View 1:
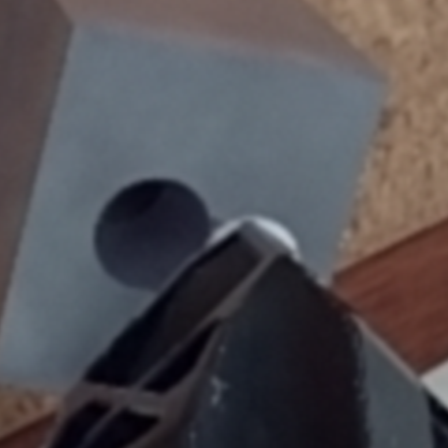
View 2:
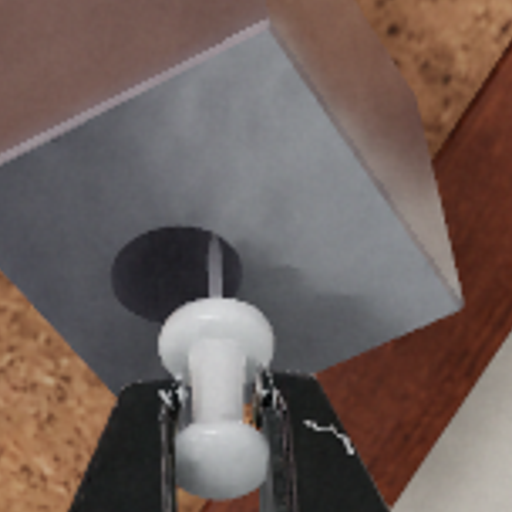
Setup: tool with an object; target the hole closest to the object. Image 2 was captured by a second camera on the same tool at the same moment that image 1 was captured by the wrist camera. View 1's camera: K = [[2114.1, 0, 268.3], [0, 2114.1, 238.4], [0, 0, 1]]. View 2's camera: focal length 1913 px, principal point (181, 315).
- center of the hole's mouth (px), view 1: (152, 234)
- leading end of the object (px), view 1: (211, 216)
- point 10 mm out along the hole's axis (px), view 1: (183, 283)
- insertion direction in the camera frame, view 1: [-0.29, -0.38, 0.88]
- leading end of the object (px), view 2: (214, 231)
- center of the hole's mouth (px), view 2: (176, 275)
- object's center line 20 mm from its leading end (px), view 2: (218, 428)
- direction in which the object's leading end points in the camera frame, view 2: [0.00, -0.68, 0.73]
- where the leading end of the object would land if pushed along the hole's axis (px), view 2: (214, 231)
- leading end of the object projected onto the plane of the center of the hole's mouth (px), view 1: (211, 216)

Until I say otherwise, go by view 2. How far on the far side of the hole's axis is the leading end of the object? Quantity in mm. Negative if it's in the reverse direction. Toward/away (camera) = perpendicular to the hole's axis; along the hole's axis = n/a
-4.1

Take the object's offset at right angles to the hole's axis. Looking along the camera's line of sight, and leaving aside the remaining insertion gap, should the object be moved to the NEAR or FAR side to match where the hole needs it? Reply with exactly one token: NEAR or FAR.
FAR

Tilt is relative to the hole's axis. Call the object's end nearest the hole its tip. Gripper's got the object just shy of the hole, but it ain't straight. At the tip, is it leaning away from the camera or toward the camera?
Away

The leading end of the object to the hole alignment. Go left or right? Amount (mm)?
left, 3.1 mm

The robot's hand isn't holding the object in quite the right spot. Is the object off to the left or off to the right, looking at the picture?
It's off to the right.
